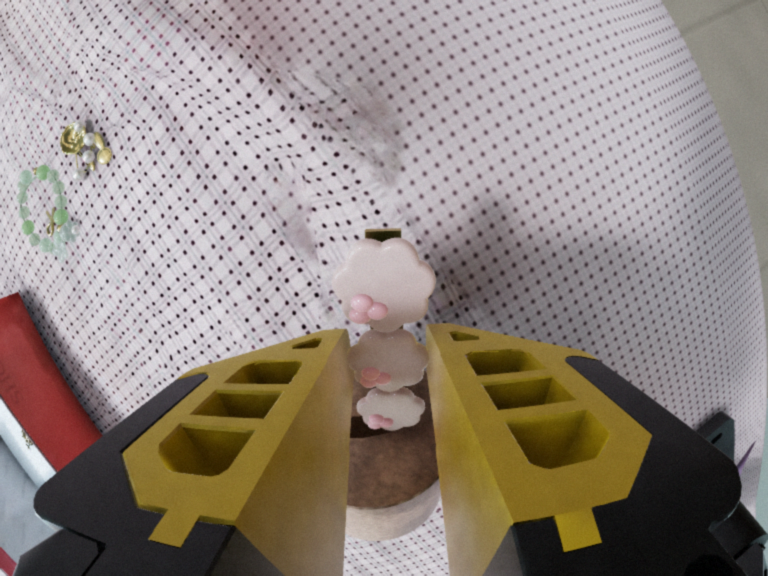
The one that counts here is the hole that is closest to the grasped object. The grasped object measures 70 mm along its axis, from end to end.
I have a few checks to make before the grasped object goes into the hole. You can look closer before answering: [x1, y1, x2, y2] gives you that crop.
[260, 210, 550, 500]
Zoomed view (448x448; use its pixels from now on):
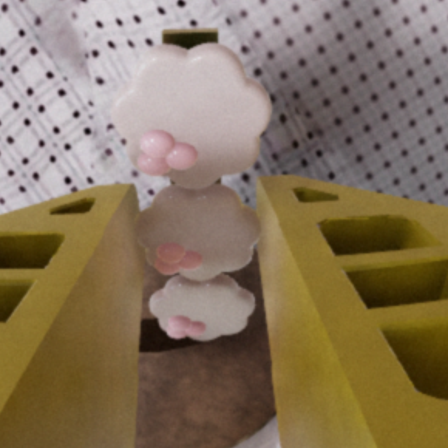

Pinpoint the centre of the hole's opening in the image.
(167,329)

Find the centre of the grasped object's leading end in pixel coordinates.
(204,336)

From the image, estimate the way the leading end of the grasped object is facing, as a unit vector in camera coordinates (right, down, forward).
[0.04, 0.74, 0.67]

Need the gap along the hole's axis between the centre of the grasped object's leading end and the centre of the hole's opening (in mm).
3

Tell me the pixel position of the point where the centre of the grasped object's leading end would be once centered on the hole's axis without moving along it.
(166,323)

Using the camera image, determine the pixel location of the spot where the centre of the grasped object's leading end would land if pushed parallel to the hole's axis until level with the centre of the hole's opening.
(204,342)

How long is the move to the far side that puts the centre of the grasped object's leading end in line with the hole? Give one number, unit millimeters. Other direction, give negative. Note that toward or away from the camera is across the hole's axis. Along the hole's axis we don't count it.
4

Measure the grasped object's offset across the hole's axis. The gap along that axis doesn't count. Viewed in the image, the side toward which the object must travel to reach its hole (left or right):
Left

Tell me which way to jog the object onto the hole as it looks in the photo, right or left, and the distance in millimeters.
Left, 7 millimeters

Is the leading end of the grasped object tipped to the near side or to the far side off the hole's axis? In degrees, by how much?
0°
